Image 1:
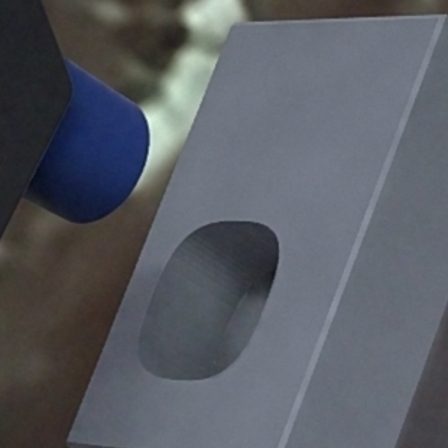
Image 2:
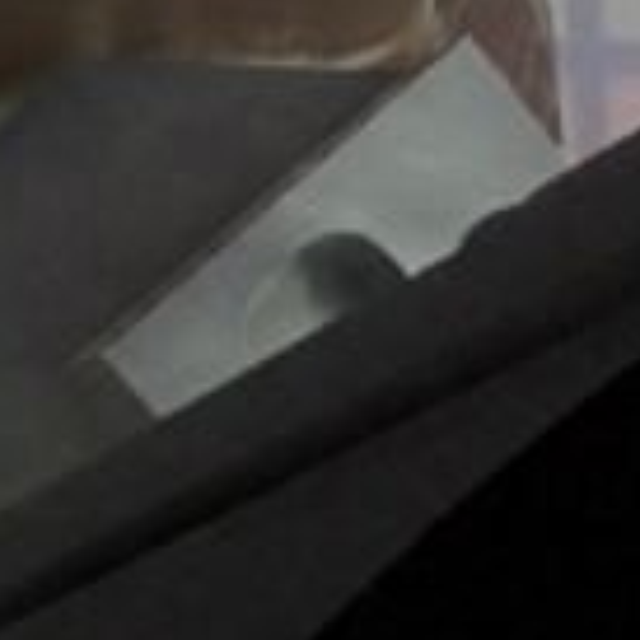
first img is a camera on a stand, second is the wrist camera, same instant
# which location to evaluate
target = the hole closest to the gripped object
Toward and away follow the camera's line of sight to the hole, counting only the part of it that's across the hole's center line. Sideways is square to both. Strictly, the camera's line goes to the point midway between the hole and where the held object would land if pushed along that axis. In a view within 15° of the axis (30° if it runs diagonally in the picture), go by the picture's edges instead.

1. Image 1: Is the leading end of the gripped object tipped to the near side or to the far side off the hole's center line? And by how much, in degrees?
6.3 deg to the far side
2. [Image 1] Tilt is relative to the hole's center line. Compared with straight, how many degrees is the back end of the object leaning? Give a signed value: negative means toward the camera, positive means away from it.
-6.3°
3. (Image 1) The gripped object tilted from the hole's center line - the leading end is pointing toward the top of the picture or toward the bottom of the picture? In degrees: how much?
3.2 deg up
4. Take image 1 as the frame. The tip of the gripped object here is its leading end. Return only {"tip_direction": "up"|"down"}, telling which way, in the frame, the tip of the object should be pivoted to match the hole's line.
{"tip_direction": "down"}
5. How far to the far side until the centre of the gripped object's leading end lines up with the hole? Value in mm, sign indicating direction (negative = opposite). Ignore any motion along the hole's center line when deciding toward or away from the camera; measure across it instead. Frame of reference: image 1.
1.5
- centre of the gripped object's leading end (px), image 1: [100, 161]
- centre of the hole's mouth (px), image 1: [207, 299]
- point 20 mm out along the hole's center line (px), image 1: [92, 227]
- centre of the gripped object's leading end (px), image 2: [518, 288]
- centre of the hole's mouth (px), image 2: [345, 337]
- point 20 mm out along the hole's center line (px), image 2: [430, 310]
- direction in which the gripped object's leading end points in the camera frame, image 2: [-0.55, 0.12, 0.83]
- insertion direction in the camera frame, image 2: [-0.55, 0.24, 0.80]
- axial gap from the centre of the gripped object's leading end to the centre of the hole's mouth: 24.9 mm
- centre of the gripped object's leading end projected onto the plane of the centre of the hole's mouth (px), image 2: [402, 324]
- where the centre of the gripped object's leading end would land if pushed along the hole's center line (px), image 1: [244, 254]
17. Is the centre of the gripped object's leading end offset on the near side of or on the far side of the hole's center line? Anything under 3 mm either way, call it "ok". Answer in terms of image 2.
far side
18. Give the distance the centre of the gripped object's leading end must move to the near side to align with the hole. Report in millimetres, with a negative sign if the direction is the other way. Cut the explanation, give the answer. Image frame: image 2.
7.2
